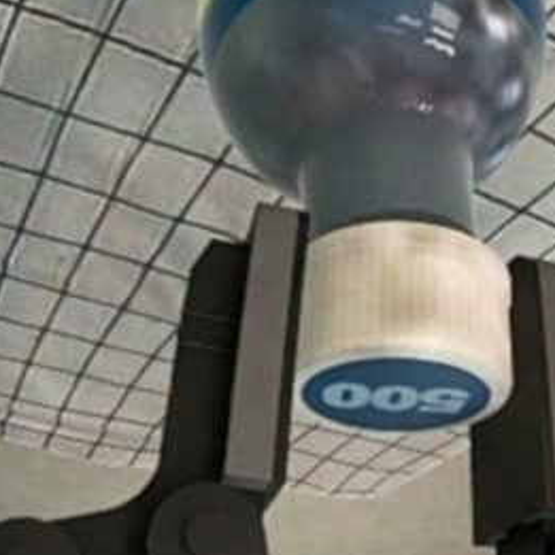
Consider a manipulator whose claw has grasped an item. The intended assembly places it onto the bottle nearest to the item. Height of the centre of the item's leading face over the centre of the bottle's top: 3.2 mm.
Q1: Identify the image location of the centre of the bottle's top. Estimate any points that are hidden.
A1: (393, 265)
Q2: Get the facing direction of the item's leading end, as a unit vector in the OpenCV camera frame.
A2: [-0.01, -0.90, 0.44]
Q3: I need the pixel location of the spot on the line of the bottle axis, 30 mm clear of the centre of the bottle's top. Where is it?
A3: (412, 464)
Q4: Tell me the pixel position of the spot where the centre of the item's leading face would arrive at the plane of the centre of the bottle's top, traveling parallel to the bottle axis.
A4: (395, 266)
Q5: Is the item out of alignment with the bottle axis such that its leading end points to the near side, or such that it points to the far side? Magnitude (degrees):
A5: near side, 3°
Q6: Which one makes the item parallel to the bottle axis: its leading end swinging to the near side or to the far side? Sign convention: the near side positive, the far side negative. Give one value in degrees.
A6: -3
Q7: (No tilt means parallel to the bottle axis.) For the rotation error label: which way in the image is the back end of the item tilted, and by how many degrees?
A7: Left, 5°
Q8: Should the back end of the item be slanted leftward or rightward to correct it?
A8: It should be slanted rightward.
